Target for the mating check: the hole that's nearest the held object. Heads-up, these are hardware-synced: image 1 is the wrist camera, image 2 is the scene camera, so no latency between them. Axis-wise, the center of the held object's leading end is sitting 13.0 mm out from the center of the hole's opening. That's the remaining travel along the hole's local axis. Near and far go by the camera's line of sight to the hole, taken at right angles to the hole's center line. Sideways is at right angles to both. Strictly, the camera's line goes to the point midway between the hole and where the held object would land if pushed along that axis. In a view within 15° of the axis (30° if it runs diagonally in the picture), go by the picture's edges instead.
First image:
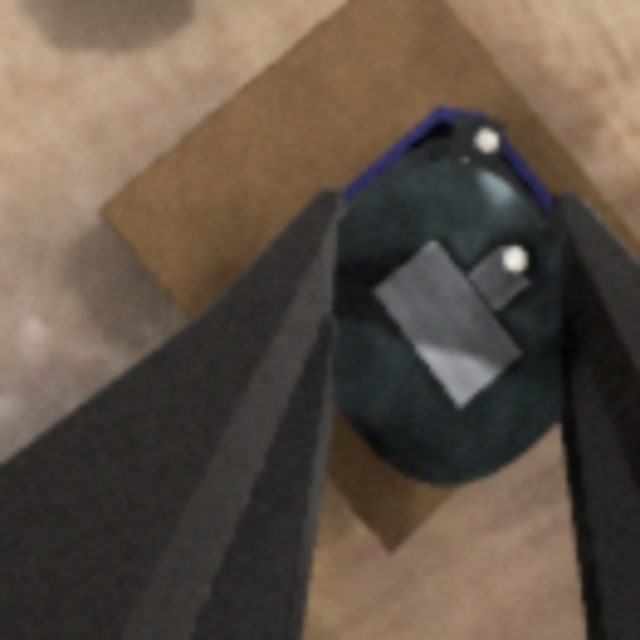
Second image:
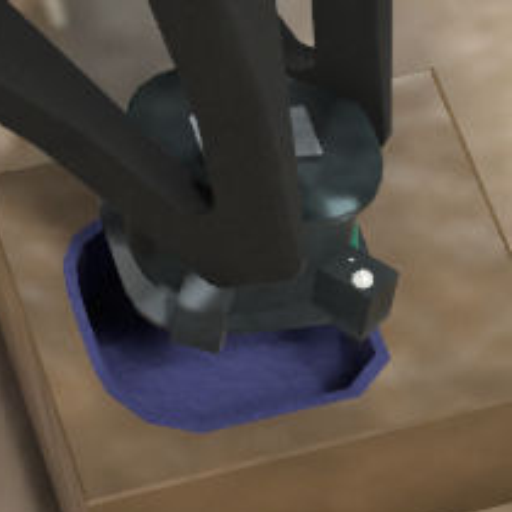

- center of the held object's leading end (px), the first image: [457, 275]
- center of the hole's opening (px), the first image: [443, 270]
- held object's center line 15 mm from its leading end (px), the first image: [457, 299]
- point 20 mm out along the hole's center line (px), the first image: [467, 313]
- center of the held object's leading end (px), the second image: [237, 254]
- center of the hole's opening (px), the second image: [219, 305]
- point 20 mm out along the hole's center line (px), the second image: [217, 217]
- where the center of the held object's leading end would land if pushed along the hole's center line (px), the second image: [238, 310]
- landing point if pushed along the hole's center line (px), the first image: [442, 251]

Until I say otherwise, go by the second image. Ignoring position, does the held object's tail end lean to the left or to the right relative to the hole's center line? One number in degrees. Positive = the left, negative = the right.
-9

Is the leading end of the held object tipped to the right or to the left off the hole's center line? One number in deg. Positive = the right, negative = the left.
-9

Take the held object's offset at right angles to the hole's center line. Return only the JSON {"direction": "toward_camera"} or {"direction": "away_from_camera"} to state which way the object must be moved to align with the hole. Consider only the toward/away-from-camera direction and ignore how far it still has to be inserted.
{"direction": "away_from_camera"}

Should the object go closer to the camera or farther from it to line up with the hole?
Farther

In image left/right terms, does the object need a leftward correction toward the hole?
Yes

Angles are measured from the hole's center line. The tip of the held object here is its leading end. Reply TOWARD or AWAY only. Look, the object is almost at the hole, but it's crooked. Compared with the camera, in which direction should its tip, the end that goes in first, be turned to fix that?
AWAY
